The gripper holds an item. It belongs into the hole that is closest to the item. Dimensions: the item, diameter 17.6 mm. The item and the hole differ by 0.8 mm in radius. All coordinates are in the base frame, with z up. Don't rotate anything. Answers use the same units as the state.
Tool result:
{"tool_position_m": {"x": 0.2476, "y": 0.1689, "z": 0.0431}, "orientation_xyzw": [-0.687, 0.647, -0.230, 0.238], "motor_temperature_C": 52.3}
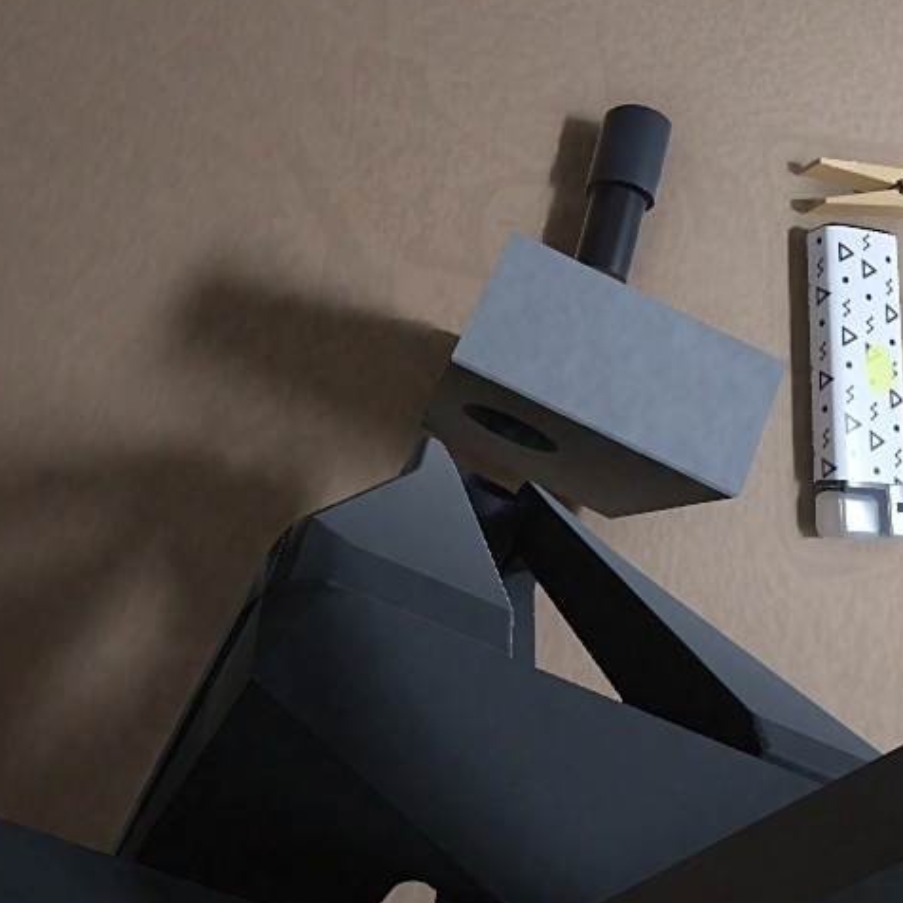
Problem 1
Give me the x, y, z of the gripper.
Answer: {"x": 0.2476, "y": 0.1689, "z": 0.0431}
